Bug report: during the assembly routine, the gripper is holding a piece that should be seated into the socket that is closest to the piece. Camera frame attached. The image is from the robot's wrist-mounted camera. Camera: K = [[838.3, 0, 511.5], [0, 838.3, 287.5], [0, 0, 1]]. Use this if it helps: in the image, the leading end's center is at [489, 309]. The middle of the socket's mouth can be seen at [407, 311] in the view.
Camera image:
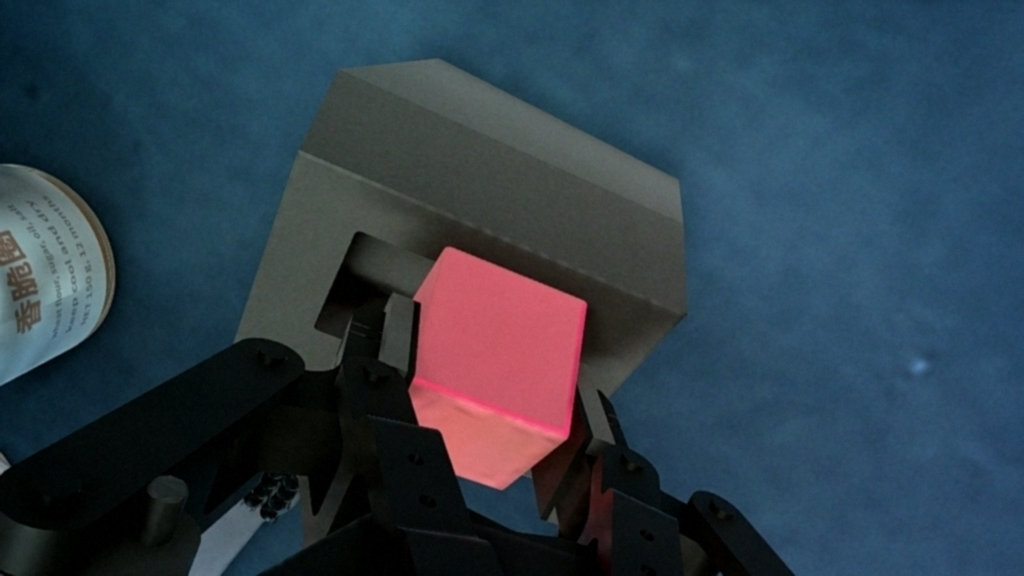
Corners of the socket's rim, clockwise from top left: [356, 229], [511, 292], [451, 380], [312, 328]
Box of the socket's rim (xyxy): [312, 229, 511, 380]
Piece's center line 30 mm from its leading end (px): [465, 418]
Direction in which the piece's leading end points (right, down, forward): [0.16, -0.79, 0.59]
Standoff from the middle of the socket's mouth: 3.6 mm
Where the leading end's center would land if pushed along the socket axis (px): [491, 299]
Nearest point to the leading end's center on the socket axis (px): [404, 321]
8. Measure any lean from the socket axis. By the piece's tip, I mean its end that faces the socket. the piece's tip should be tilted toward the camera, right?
no
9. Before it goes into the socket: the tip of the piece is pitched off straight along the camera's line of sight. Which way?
Toward the lens
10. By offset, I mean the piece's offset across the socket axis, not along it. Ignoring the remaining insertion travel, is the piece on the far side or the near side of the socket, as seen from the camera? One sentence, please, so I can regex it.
It is on the near side.
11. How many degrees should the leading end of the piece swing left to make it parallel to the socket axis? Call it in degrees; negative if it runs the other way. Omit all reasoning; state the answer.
1
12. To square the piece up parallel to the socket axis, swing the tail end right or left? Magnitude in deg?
Right, 1°
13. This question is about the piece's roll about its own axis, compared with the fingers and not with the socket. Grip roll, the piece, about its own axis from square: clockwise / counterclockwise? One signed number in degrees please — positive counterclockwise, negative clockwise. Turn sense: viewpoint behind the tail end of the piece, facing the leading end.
-1
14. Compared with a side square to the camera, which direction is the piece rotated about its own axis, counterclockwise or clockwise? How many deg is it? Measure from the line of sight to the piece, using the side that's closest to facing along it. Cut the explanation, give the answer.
Clockwise, 15°
